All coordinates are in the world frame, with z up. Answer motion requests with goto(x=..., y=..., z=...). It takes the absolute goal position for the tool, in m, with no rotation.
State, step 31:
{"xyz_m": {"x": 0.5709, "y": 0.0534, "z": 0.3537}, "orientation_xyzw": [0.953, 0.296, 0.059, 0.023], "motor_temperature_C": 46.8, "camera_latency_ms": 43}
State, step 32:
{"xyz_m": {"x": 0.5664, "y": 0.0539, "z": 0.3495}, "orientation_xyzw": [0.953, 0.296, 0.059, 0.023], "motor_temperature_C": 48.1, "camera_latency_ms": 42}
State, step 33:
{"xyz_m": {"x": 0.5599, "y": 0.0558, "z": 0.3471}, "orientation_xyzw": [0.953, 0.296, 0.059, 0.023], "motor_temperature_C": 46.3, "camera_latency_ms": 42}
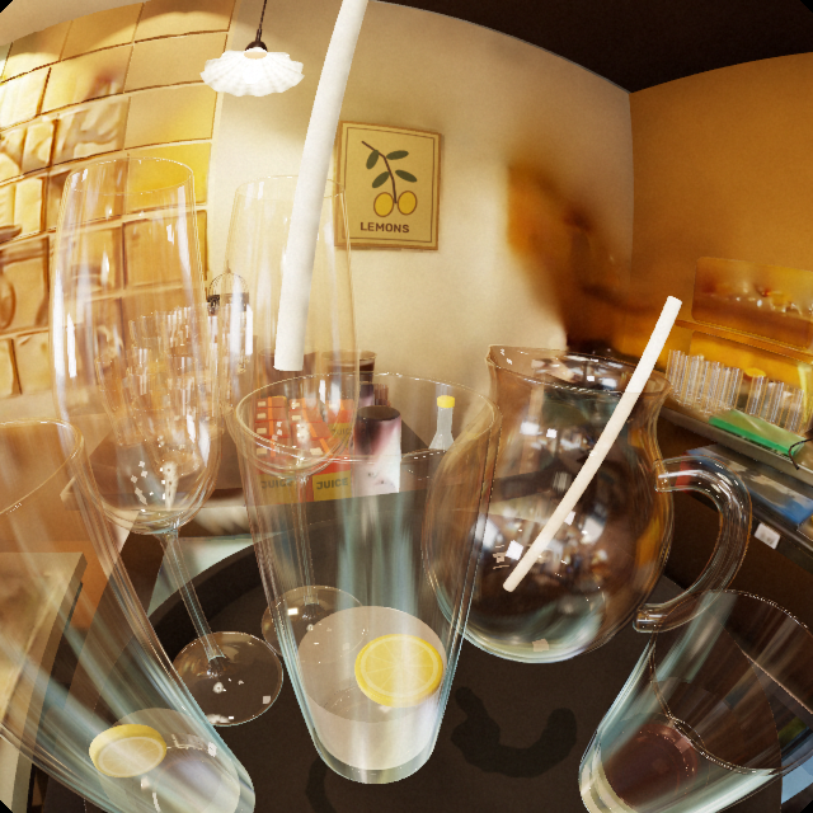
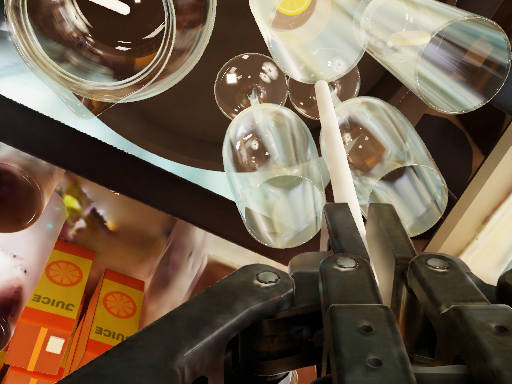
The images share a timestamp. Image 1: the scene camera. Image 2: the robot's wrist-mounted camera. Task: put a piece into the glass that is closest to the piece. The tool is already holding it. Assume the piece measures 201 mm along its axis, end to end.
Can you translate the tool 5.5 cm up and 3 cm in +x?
goto(x=0.5899, y=0.0558, z=0.4021)
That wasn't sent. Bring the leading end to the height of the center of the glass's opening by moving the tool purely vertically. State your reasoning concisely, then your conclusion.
Now at {"x": 0.5599, "y": 0.0558, "z": 0.3471}
Move by {"x": 0.0000, "y": 0.0000, "z": -0.0029}
x: 0.5599 + 0.0000 = 0.5599
y: 0.0558 + 0.0000 = 0.0558
z: 0.3471 - 0.0029 = 0.3442
=> goto(x=0.5599, y=0.0558, z=0.3442)
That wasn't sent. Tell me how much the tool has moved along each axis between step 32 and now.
{"x": -0.0065, "y": 0.0019, "z": -0.0024}
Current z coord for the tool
0.3471
